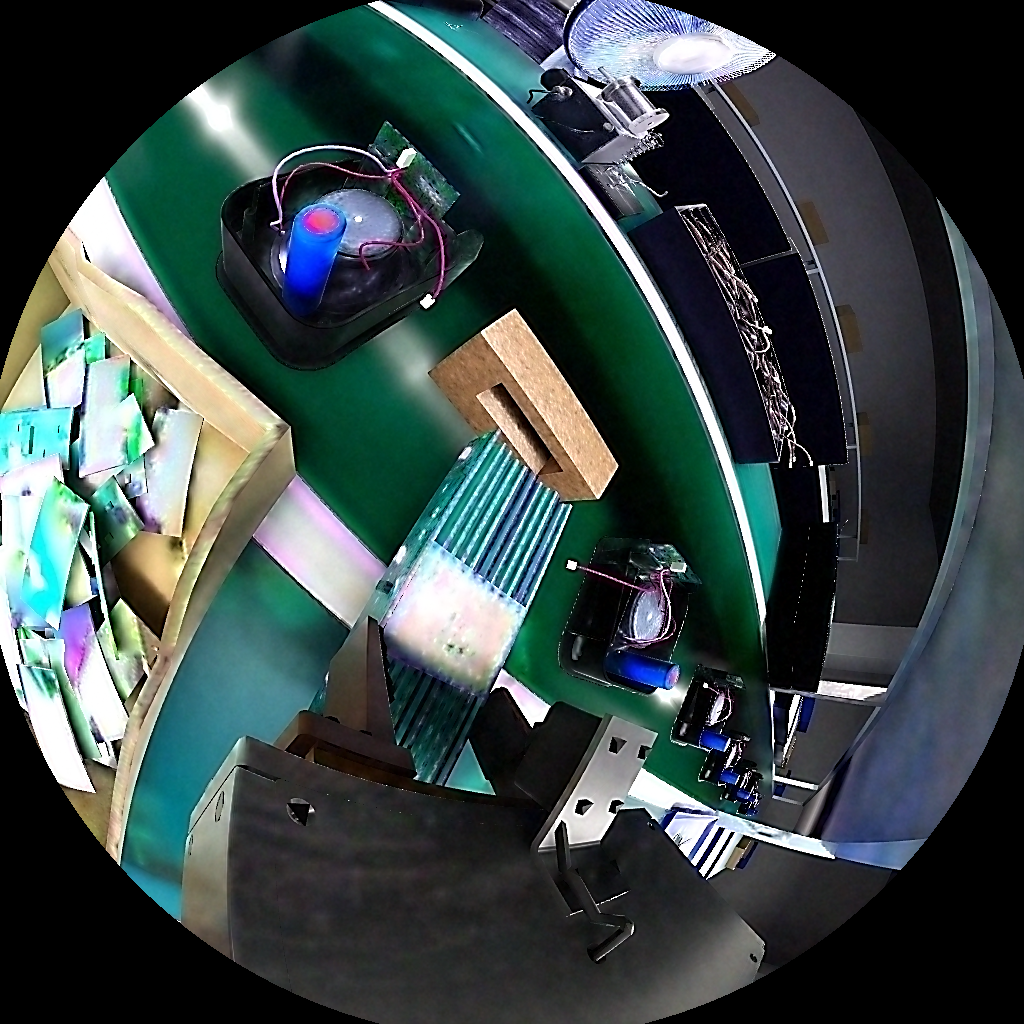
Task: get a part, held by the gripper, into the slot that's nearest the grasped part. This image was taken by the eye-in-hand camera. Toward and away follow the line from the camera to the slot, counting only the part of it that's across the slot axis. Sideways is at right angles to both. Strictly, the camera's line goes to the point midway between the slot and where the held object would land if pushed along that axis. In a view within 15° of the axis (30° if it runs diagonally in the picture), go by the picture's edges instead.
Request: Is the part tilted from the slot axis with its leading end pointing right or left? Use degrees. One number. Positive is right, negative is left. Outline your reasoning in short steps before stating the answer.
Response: Leading end at (523, 473)
50 mm back along its center line: (481, 553)
If it were straight, that would be at (466, 544)
The difference has a component of 16.9 px right
At about 2.15 px/mm, that's 16.9 / 2.15 = 7.9 mm
Its rear end leans asin(7.9 / 50) = 9° that way, so its leading end points left
=> -9

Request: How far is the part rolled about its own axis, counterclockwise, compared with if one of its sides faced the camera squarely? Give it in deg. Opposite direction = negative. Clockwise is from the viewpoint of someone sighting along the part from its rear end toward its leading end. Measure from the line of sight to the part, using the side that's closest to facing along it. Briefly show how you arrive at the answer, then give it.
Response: Across its leading end, its midline runs from (484, 433) to (557, 508)
Square to the camera, that would run from (472, 446) to (574, 500)
So it's rolled about 31° clockwise
=> -31

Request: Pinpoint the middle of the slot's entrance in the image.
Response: (520, 432)

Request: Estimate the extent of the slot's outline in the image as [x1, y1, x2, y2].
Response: [475, 382, 565, 475]

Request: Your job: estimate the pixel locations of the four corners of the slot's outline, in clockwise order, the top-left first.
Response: (475, 395), (501, 382), (565, 471), (536, 475)

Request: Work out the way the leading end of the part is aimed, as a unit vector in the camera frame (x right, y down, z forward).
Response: [0.41, -0.79, 0.45]
